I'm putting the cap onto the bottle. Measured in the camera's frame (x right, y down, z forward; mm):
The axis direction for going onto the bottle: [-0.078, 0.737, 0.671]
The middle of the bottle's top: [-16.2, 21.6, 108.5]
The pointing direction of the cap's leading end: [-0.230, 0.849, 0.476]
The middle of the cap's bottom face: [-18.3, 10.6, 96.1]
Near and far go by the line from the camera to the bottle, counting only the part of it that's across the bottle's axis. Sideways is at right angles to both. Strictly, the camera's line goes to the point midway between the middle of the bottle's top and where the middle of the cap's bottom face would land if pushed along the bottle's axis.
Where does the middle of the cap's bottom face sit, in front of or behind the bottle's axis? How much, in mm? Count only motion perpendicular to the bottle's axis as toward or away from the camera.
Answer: 1 mm in front

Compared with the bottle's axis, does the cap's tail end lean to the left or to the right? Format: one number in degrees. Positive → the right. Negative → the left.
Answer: +11

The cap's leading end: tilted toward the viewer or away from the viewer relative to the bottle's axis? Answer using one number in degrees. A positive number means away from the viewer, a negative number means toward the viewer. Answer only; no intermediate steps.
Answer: -11

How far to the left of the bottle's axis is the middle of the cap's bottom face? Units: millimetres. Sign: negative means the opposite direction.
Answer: +4
